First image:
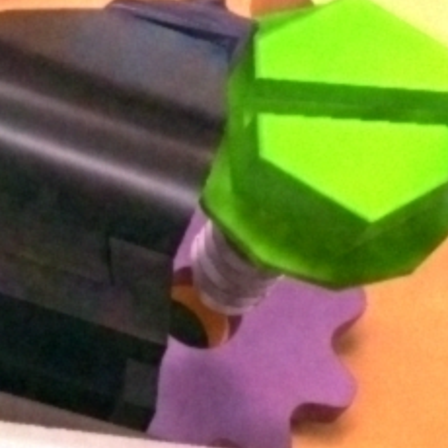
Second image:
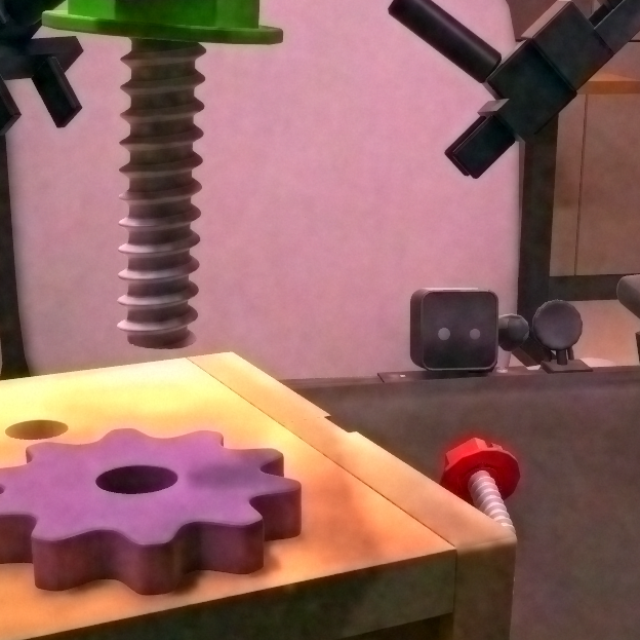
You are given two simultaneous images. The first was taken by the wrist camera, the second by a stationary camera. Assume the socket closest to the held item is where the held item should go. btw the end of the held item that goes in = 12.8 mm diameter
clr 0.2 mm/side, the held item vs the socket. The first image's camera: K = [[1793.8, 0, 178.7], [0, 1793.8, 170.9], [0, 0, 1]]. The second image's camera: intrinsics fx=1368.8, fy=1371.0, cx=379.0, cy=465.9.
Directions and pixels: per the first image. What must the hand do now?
Swing the held item's back end 3.6° up in the image, pivoting on its bottom. Shift the held item 1.5 mm right and 4.9 mm up in the image. Then slide it straight in.
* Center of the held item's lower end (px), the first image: (228, 277)
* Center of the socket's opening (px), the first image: (199, 306)
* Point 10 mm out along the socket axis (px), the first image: (215, 281)
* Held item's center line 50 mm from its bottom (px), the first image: (340, 140)
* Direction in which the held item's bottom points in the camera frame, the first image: [-0.23, 0.36, 0.90]
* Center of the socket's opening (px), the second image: (136, 478)
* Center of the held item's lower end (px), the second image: (160, 341)
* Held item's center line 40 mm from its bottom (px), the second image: (166, 80)
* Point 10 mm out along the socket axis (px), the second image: (133, 421)
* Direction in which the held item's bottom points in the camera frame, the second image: [-0.08, 0.94, 0.33]
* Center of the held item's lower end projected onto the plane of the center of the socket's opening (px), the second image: (166, 481)
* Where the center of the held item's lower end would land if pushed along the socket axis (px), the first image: (189, 336)
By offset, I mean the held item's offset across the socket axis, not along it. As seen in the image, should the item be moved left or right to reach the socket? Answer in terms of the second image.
Left
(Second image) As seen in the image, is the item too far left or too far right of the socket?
Too far right
